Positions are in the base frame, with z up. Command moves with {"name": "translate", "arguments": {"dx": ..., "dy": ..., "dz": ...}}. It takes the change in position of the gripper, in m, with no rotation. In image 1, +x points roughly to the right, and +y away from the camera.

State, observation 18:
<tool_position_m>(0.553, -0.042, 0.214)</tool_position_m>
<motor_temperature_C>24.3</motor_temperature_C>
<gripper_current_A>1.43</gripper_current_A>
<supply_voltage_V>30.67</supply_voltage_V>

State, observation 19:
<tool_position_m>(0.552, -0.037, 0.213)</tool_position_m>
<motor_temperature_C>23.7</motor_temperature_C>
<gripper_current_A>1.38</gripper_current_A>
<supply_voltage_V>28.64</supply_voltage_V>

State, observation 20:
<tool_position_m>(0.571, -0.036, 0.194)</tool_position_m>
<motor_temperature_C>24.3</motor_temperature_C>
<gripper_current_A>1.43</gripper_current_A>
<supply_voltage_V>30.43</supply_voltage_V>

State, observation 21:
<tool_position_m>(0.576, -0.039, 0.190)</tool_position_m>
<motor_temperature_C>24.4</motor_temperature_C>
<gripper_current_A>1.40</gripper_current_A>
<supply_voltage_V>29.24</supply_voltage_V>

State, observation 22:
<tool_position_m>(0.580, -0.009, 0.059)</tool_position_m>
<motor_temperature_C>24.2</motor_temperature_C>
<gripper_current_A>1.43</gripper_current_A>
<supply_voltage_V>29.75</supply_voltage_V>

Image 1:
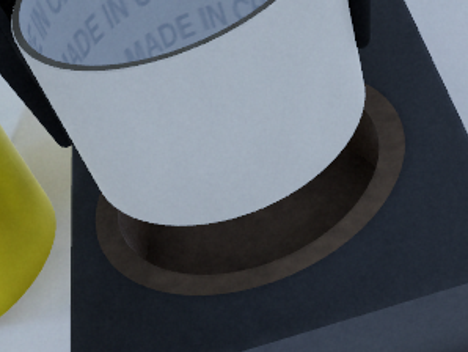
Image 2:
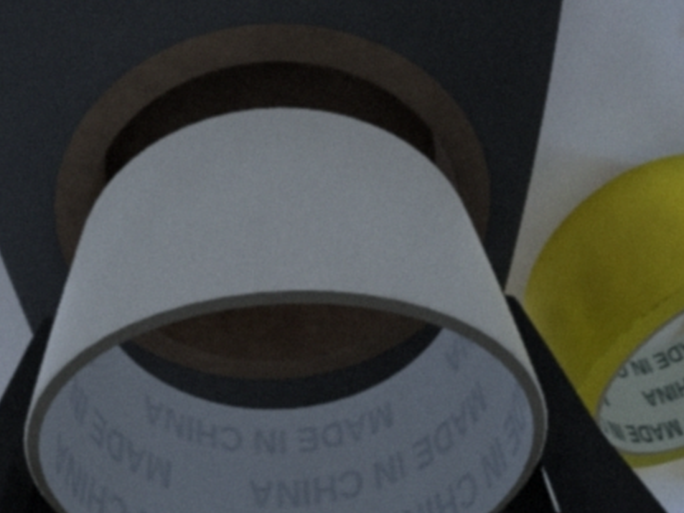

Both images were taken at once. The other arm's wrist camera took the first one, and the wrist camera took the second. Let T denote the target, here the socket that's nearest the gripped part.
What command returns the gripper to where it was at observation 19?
{"name": "translate", "arguments": {"dx": -0.028, "dy": -0.028, "dz": 0.154}}
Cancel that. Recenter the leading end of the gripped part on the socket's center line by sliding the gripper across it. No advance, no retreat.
{"name": "translate", "arguments": {"dx": 0.000, "dy": -0.001, "dz": 0.000}}
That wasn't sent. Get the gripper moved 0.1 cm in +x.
{"name": "translate", "arguments": {"dx": 0.001, "dy": 0.000, "dz": 0.000}}
